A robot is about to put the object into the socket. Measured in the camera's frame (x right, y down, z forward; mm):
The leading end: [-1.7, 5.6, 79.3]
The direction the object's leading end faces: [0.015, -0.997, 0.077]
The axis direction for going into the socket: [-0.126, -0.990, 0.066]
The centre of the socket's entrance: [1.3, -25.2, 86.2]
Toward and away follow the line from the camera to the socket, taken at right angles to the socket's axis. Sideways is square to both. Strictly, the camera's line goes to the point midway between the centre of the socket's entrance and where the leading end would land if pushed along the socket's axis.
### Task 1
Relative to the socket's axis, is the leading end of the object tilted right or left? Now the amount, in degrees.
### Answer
8.1 degrees right

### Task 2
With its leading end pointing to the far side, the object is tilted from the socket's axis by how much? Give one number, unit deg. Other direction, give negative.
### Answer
0.8

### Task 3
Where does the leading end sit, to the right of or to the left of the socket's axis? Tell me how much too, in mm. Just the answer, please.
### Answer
6.8 mm left

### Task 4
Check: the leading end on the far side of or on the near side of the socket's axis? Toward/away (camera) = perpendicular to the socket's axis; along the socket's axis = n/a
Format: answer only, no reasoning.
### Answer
near side
